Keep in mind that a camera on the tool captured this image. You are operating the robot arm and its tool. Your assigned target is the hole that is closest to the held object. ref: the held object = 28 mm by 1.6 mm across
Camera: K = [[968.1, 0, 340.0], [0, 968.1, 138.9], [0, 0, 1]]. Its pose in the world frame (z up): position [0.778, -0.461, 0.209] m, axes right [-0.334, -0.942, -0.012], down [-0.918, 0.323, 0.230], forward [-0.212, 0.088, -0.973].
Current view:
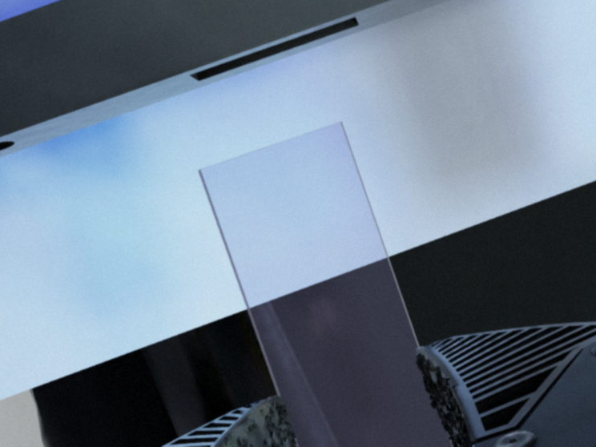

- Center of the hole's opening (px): [275, 49]
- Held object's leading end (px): [269, 146]
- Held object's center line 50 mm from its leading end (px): [358, 401]
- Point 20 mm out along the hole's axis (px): [306, 148]
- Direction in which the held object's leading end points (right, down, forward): [-0.33, -0.94, -0.06]
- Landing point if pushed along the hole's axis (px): [238, 51]
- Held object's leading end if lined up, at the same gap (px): [304, 140]

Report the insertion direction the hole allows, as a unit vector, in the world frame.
[0.94, 0.00, -0.34]

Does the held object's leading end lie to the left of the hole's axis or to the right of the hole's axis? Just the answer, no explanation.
Left

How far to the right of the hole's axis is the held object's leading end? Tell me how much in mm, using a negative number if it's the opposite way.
-6.5

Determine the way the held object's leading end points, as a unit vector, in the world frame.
[0.99, 0.00, -0.16]

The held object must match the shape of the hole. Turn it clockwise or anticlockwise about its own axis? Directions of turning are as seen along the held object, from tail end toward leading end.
Clockwise

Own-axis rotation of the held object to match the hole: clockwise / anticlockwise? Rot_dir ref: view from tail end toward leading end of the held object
Clockwise

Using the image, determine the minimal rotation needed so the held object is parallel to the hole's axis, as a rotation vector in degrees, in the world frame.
[0, 11, 0]

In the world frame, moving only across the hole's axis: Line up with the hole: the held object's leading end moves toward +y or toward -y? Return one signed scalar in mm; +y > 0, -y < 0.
-5.4

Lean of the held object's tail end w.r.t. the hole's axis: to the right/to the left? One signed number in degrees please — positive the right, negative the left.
1

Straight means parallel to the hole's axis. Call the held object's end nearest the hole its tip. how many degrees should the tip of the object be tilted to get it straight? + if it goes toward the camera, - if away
-11°

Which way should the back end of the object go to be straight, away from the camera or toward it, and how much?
Toward the camera, 11 degrees.

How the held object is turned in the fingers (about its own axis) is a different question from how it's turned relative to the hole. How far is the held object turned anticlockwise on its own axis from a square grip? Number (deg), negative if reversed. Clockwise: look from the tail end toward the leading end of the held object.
6

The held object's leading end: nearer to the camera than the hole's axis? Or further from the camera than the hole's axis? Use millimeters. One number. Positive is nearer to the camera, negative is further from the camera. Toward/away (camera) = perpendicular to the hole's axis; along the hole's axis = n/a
7.2

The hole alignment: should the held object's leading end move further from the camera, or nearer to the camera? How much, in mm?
Further, 7.2 mm
